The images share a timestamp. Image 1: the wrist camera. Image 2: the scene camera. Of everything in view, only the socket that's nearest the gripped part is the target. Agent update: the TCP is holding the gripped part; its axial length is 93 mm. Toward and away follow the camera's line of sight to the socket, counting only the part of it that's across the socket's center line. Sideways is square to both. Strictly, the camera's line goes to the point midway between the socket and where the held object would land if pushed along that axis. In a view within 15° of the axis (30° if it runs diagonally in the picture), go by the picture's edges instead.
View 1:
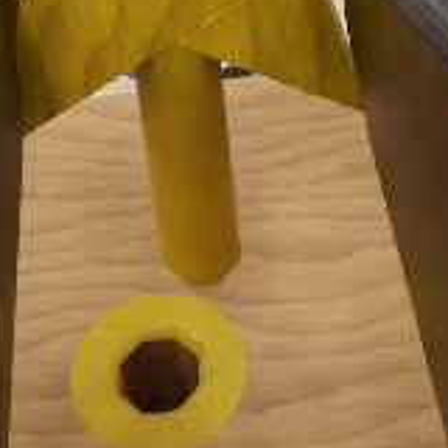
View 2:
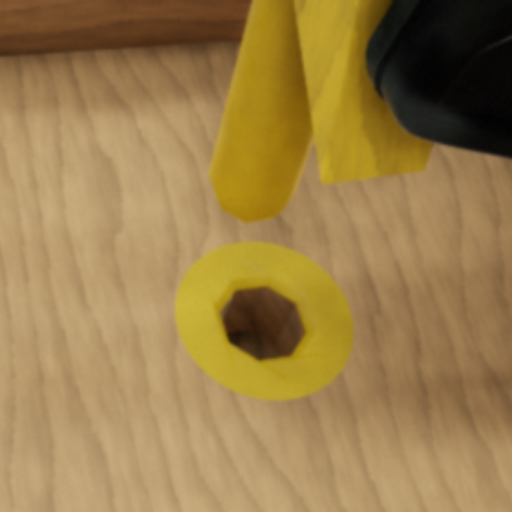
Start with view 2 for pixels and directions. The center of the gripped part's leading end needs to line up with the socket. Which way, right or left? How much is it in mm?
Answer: 8.2 mm right
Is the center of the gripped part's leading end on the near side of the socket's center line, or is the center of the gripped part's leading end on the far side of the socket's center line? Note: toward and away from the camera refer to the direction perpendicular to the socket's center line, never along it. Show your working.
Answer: View 2: bottom at (247, 197), socket at (265, 318)
View 1: bottom at (203, 263), socket at (157, 369)
Let g be the gap along the axis, d the offset away from view 2's camera, and s the offset to the right in view 2
s ≈ -8.2 mm
In view 2 it looks 12.2 mm out along the axis: 0.56 g + 0.83 d + 0.04 s = 12.2
In view 1 it looks 10.4 mm out along the axis: 0.59 g - 0.6 d - 0.54 s = 10.4
Solving: g = 15.1 mm, d = 4.9 mm
Answer: far side
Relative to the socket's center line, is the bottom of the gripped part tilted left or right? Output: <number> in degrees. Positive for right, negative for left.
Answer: +3
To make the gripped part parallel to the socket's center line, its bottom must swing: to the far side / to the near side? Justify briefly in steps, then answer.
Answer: Bottom at (247, 197)
20 mm back along its center line: (284, 77)
If it were straight, that would be at (291, 86)
The difference has a component of 5.6 px to the far side
At about 6.89 px/mm, that's 5.6 / 6.89 = 0.8 mm
Its top leans asin(0.8 / 20) = 2° that way, so its bottom points to the near side
Answer: far side
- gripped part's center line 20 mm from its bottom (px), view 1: (188, 149)
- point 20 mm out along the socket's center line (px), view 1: (130, 269)
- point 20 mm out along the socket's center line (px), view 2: (308, 230)
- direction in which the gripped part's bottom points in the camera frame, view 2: [-0.13, 0.51, 0.85]
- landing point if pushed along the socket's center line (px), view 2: (220, 265)
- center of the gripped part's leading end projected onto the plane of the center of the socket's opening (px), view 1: (220, 338)
